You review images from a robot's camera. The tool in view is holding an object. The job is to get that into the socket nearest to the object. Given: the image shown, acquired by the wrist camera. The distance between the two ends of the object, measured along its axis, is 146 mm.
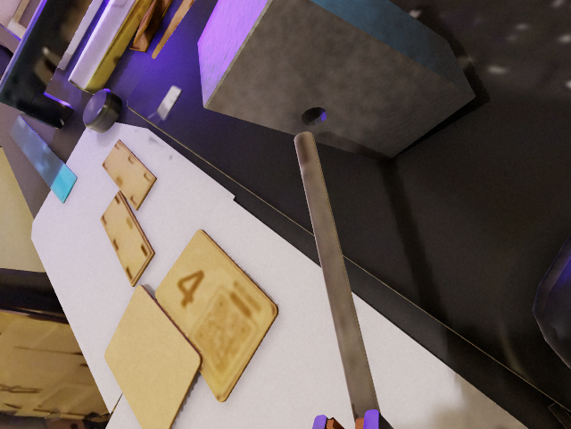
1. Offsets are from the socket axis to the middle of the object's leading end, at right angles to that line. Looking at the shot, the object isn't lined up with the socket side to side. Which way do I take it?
Right

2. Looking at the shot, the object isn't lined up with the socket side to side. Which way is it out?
Left

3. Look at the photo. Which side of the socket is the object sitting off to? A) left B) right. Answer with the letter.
A

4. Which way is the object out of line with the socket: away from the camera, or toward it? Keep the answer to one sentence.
It is out of line away from the camera.

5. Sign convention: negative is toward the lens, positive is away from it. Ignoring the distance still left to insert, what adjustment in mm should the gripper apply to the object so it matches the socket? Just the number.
-4.8
